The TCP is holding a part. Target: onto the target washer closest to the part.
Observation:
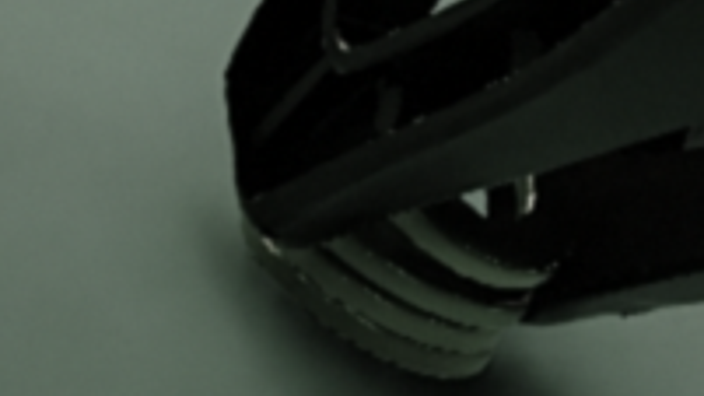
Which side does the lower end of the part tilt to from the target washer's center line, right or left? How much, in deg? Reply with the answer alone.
12° left
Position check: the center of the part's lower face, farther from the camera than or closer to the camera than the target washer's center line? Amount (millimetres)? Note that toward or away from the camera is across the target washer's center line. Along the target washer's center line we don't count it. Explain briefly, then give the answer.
Lower end at [453, 165], target washer at [413, 216]
Gap along the axis ≈ 4.7 mm
Pushed straight on, it lands at [416, 221]
Its miss has a component of 2.6 px closer to the camera
Scale that way ≈ 4.93 px/mm
Offset = 2.6 / 4.93 = 0.5 mm
Answer: 0.5 mm closer
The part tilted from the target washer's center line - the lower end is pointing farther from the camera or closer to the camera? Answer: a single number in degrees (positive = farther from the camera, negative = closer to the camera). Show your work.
If it were straight, the part would be seen about 72° from end-on
It's seen about 57° from end-on
Its rear end leans 72 - 57 = 15° closer to the camera, so its lower end points farther from the camera
Answer: 15
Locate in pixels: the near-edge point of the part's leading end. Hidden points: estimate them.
[399, 231]
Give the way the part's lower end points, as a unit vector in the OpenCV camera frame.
[-0.60, 0.51, 0.61]
